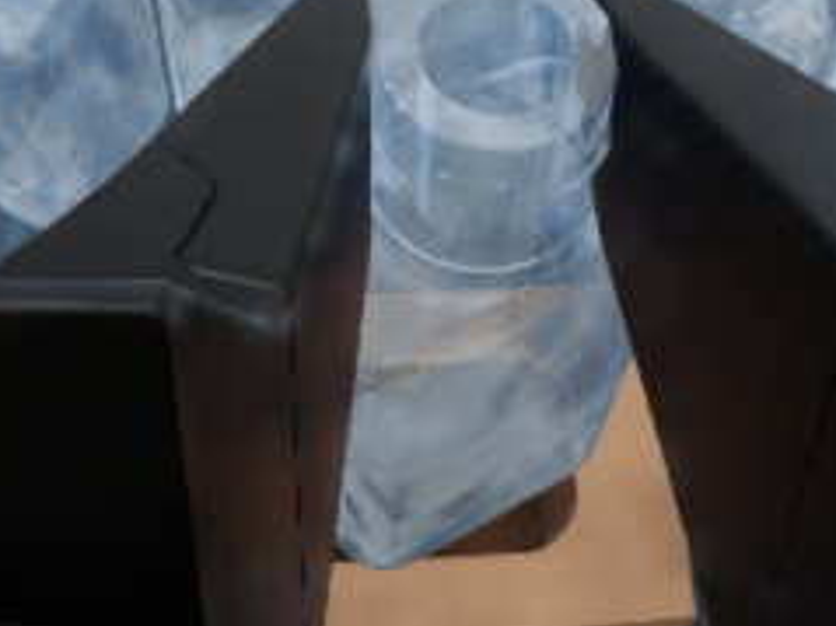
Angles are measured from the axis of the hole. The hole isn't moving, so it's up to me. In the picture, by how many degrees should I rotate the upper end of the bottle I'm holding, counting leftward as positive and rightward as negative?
-2°

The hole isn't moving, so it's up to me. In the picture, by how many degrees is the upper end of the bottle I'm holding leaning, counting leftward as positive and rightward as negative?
2°

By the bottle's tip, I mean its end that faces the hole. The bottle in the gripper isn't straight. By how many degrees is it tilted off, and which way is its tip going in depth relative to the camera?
4°, tip toward the camera

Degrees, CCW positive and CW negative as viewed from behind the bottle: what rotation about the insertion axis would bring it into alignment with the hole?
-26°

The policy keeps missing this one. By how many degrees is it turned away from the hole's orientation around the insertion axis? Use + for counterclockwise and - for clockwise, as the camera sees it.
26°

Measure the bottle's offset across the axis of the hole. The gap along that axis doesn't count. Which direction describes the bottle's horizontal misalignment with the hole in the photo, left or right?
Right

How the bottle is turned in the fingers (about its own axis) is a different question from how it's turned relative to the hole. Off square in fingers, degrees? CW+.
-28°

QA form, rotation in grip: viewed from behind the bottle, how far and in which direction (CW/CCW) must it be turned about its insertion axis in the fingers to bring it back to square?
28° CW

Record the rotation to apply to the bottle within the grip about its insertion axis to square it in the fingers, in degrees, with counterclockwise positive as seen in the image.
-28°
